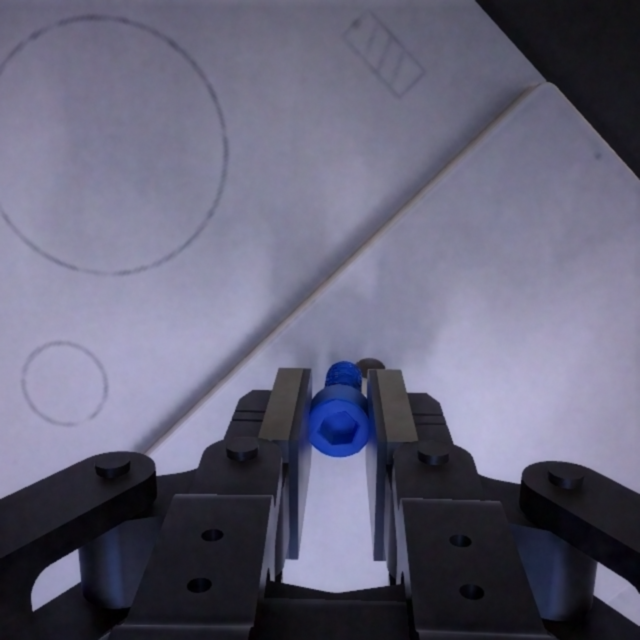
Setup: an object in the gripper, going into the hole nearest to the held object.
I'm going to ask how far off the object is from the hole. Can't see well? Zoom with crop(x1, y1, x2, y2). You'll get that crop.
crop(280, 300, 450, 470)
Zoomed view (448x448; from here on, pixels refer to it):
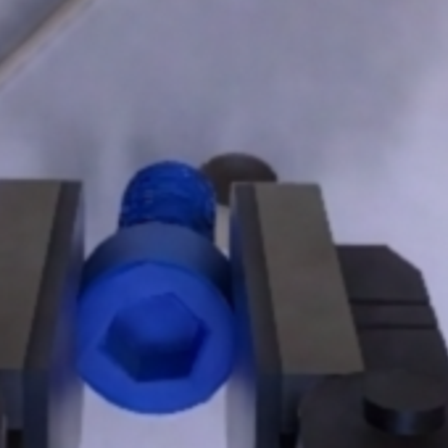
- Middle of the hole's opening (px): (235, 202)
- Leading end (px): (169, 203)
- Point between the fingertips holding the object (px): (153, 332)
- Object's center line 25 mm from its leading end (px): (154, 322)
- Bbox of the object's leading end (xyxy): [122, 159, 216, 246]
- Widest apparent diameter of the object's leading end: 95 px
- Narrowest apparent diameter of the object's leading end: 87 px
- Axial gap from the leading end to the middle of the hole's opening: 4.6 mm
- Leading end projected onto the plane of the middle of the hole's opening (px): (171, 189)
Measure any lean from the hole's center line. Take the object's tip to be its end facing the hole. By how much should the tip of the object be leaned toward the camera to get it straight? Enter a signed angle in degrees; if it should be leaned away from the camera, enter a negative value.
-6°
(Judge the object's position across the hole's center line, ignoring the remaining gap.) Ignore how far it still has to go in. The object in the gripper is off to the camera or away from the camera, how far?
To the camera, 0.8 mm.
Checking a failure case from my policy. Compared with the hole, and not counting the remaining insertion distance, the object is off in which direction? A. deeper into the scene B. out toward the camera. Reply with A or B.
B
